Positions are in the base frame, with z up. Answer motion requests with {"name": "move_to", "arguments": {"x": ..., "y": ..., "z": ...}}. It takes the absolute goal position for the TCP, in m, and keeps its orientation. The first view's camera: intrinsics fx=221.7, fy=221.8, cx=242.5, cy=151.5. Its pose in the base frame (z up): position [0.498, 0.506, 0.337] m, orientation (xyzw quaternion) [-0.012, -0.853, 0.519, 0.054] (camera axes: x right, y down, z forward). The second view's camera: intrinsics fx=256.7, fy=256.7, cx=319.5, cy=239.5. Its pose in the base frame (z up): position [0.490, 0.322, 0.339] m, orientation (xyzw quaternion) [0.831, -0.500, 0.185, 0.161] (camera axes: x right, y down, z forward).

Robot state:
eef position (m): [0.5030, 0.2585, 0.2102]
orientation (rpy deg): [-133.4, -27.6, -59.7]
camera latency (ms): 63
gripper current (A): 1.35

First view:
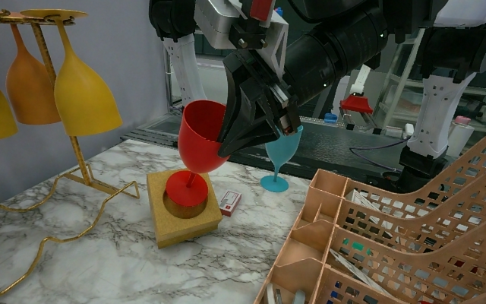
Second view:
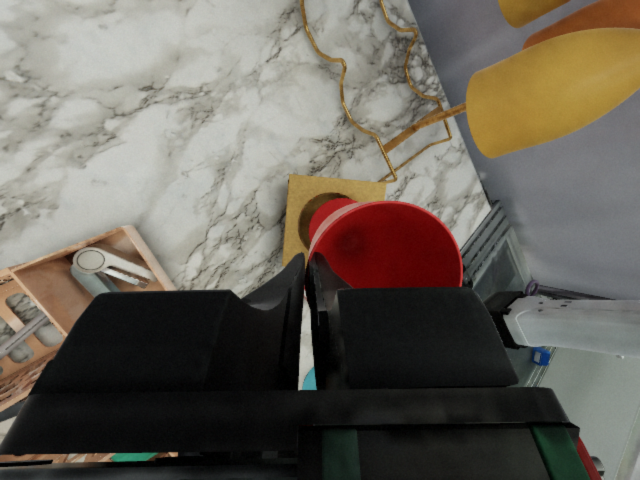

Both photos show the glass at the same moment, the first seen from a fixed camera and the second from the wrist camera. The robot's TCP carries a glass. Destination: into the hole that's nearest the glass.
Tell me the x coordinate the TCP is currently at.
0.5030 m
